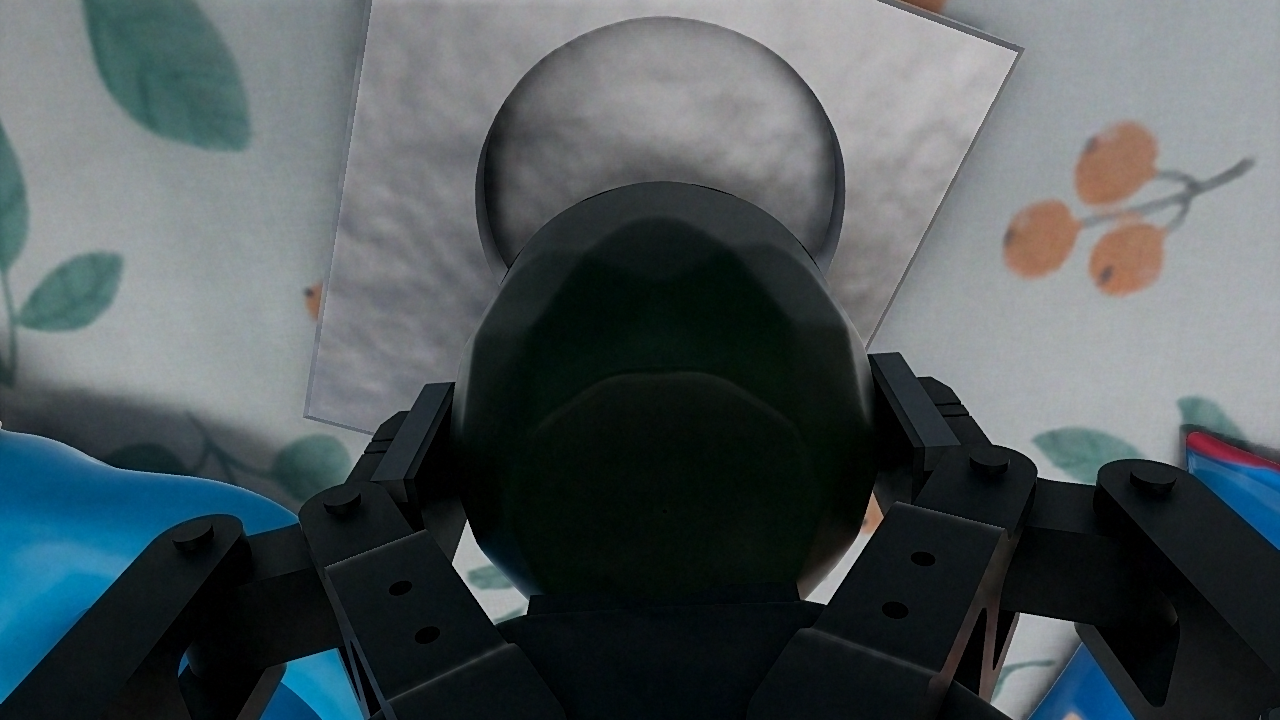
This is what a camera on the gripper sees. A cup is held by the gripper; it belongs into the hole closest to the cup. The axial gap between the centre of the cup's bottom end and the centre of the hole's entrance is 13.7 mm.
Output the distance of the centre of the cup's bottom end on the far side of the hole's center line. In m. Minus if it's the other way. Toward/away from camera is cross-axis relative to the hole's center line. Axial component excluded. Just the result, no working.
0.0290

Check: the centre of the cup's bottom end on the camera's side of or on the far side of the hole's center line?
Far side

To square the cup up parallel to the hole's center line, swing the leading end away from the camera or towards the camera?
Towards

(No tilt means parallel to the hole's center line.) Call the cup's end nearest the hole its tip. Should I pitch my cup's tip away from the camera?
No.
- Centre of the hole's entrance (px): [660, 215]
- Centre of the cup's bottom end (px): [662, 361]
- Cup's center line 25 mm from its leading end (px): [663, 403]
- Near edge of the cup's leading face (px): [656, 181]
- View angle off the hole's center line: 19.5°
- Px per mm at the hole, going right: 4.6
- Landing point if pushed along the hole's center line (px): [662, 333]
